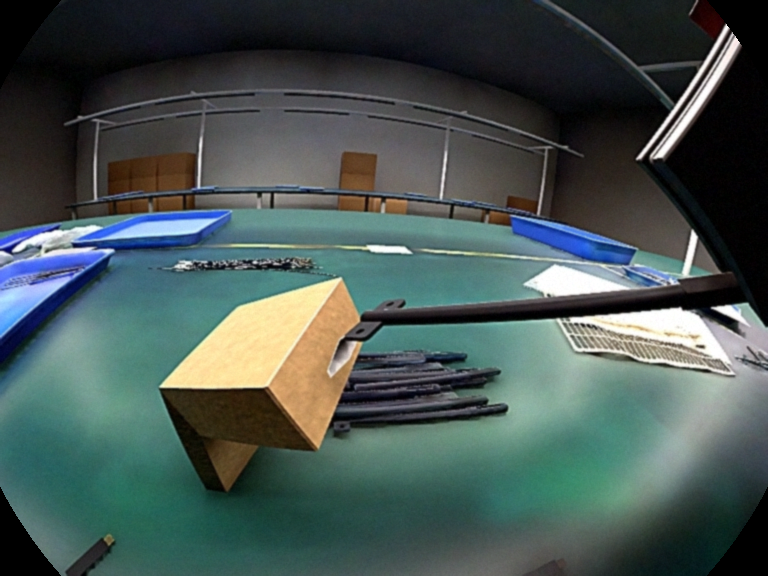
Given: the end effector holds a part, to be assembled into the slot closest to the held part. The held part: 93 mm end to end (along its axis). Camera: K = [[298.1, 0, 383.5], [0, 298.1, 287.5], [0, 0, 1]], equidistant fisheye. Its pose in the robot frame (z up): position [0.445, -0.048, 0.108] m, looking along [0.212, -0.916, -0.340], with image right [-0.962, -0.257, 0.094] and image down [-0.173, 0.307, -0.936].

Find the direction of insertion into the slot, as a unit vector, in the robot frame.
[0.91, 0.00, -0.41]

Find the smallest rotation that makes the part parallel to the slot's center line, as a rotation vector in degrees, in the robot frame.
[9, 0, 19]

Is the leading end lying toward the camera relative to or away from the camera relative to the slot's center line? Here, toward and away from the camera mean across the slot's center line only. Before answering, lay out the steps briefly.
Leading end at [365, 318], slot at [344, 349]
Gap along the axis ≈ 9.2 mm
Pushed straight in, it lands at [334, 324]
Its miss has a component of 6.0 px toward the camera
Scale that way ≈ 1.83 px/mm
Offset = 6.0 / 1.83 = 3.3 mm
Answer: Toward

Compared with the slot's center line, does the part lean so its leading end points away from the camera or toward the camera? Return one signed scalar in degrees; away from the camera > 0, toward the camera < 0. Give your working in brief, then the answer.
If it were straight, the part would be seen about 66° from end-on
It's seen about 46° from end-on
Its rear end leans 66 - 46 = 20° toward the camera, so its leading end points away from the camera
Answer: 20

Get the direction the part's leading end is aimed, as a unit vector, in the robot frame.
[0.85, -0.36, -0.38]

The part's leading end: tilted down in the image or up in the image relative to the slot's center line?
Up

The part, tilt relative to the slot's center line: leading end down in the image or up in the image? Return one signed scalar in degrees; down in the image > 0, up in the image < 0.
-8

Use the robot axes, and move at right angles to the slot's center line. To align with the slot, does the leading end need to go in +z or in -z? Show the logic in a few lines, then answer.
Move down in the image ≈ 7.1 mm, along [-0.38, 0.37, -0.85]
Move away from the camera ≈ 3.2 mm, along [-0.15, -0.93, -0.34]
z: 7.1 × -0.85 + 3.2 × -0.34 = -7.1 mm
Answer: -z

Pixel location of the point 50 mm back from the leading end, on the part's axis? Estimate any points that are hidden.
[581, 305]

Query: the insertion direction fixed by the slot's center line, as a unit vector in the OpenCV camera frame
[-0.92, 0.22, 0.33]

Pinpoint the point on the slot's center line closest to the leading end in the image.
[375, 344]

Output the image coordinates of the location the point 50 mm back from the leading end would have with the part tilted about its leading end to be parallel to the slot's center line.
[567, 272]

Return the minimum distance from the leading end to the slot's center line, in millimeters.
7.8 mm
